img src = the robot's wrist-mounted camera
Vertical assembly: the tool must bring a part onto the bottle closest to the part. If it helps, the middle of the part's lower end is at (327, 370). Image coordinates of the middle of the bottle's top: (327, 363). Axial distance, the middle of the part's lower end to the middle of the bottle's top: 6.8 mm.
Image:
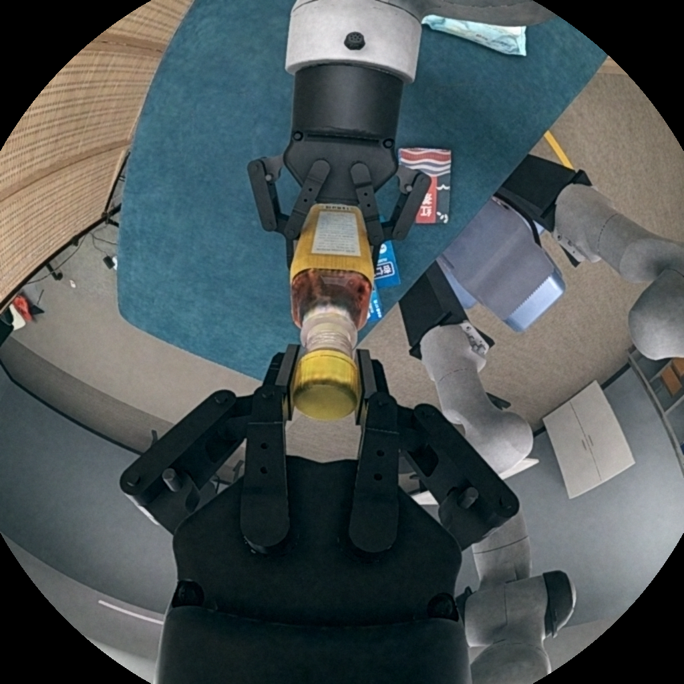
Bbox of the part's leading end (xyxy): [297, 349, 357, 389]
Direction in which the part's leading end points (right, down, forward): [0.01, -0.67, 0.74]
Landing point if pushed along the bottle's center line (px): (327, 360)
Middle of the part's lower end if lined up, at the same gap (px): (327, 373)
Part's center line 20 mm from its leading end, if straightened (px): (325, 403)

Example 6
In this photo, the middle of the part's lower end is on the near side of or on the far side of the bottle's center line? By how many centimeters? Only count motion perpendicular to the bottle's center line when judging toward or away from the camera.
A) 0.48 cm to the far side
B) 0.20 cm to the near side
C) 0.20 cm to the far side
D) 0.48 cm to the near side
B

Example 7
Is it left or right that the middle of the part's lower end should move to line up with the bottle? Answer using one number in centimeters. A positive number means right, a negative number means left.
0.02

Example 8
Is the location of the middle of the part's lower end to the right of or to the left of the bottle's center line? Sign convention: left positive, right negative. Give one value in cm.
0.02

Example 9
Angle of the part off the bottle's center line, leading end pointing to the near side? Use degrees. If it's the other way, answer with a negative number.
-2
